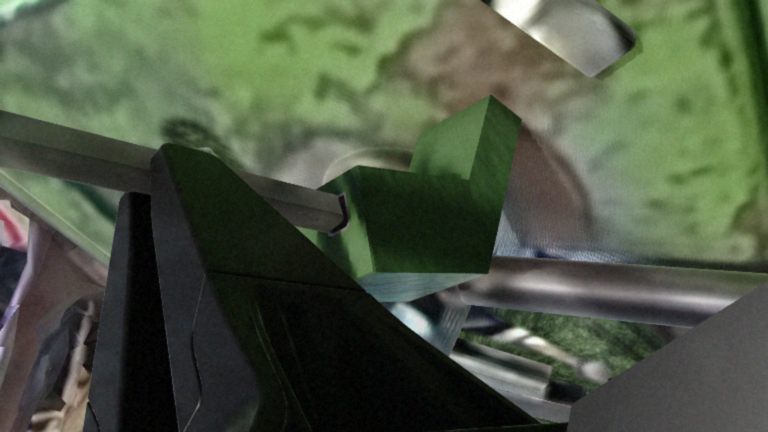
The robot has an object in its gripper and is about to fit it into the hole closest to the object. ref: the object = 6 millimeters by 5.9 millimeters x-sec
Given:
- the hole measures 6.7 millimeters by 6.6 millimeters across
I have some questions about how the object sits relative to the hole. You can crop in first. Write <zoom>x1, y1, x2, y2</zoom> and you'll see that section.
<zoom>240, 130, 400, 290</zoom>
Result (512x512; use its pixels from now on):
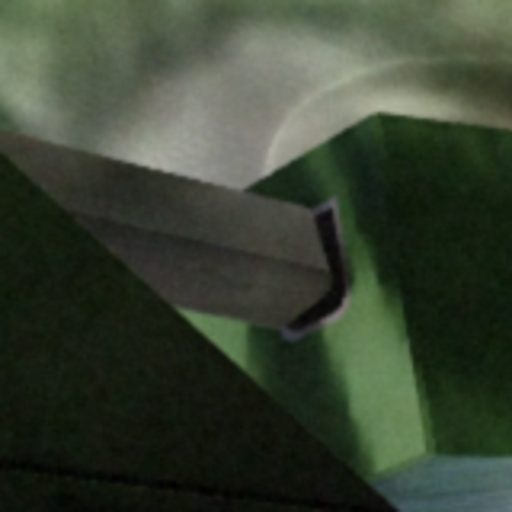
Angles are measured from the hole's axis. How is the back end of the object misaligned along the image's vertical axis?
Tilted up
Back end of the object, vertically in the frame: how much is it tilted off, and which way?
6°, up
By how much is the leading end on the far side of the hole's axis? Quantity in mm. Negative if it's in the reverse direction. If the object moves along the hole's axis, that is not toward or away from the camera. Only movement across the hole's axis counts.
-1.8
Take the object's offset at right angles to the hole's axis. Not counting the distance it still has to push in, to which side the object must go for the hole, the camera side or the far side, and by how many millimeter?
To the far side, 1.8 mm.
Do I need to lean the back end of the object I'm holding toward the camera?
No.
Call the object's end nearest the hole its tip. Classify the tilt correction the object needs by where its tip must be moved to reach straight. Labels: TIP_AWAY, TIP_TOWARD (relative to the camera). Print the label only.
TIP_TOWARD
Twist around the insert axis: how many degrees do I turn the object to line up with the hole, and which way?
14°, clockwise
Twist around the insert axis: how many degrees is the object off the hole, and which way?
14°, counterclockwise
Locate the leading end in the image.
[301, 274]
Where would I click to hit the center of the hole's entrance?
[308, 272]
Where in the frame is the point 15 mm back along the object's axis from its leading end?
[114, 232]
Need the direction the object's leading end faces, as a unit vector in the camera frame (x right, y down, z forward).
[0.68, 0.16, 0.71]
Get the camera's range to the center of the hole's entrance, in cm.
15.3 cm
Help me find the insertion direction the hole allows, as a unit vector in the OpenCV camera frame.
[0.75, 0.06, 0.66]
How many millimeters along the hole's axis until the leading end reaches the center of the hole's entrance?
1.9 mm
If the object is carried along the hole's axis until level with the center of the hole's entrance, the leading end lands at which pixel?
[325, 276]
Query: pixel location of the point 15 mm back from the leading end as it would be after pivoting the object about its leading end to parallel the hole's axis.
[98, 259]
